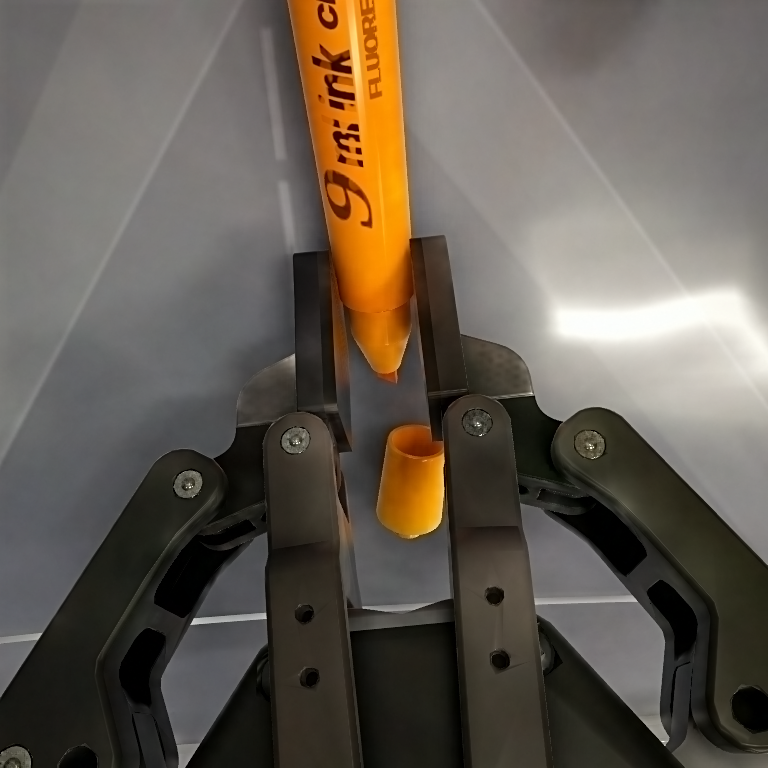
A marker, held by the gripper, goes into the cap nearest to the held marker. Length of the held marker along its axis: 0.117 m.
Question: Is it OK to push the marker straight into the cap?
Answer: Not yet. Swing the marker's back end 9° right and 11° away from the camera, pivoting on its leading end. Shift the marker 0.0087 m right and 0.0039 m away from the camera. Then slide it straight in.
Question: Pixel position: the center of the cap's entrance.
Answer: (417, 441)
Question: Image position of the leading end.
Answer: (390, 380)
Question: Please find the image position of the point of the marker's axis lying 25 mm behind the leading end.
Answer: (380, 295)
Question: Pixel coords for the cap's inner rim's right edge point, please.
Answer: (444, 444)
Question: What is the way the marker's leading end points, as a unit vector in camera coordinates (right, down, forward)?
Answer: [0.10, 0.75, 0.65]
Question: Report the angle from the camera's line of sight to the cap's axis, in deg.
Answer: 55
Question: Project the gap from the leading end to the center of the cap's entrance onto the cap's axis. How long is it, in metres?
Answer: 0.0195 m
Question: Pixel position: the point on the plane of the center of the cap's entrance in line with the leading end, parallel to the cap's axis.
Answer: (383, 445)
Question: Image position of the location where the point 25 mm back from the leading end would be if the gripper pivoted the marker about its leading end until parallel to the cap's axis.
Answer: (399, 285)
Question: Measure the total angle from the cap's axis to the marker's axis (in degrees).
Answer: 14
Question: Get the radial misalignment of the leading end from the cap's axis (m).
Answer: 0.0095
